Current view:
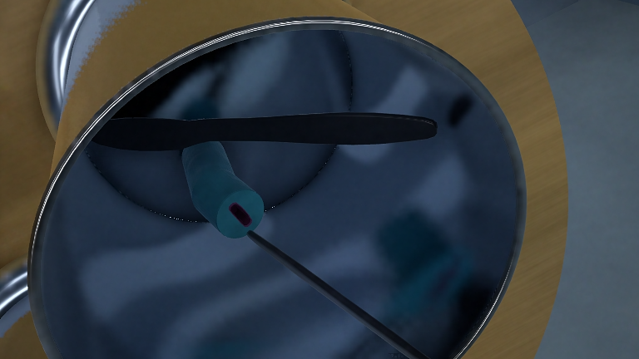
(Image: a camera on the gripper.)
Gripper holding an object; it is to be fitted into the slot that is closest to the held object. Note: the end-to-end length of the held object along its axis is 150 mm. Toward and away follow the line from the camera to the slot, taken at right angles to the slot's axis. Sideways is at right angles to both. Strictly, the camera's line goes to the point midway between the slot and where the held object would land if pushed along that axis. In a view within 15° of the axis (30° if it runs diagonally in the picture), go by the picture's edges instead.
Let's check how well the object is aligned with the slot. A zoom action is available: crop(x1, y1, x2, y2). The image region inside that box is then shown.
crop(190, 190, 300, 300)
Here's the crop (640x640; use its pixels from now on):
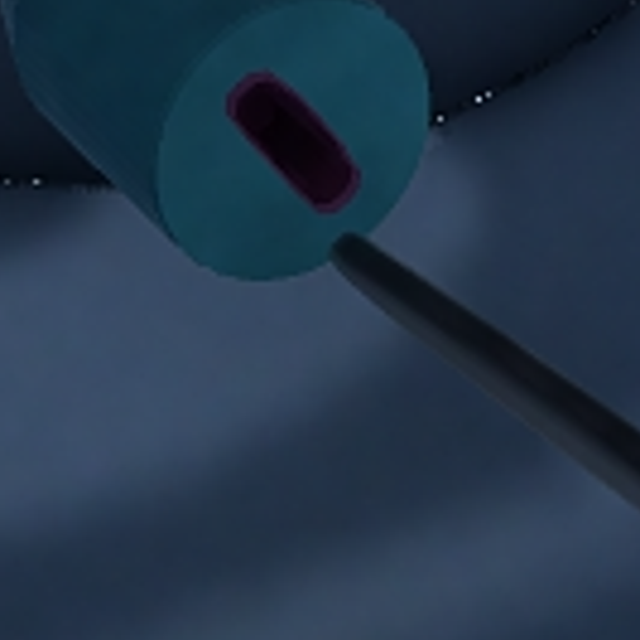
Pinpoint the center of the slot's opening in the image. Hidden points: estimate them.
(296, 141)
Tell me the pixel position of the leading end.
(355, 259)
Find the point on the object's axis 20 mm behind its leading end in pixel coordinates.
(525, 385)
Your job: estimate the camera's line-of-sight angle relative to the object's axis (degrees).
39
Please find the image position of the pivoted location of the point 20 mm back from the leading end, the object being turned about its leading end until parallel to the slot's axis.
(514, 406)
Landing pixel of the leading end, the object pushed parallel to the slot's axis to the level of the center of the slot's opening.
(280, 190)
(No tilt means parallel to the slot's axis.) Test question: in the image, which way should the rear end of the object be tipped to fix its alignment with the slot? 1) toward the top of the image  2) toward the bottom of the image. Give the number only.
2
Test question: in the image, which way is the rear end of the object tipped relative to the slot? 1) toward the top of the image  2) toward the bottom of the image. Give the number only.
1
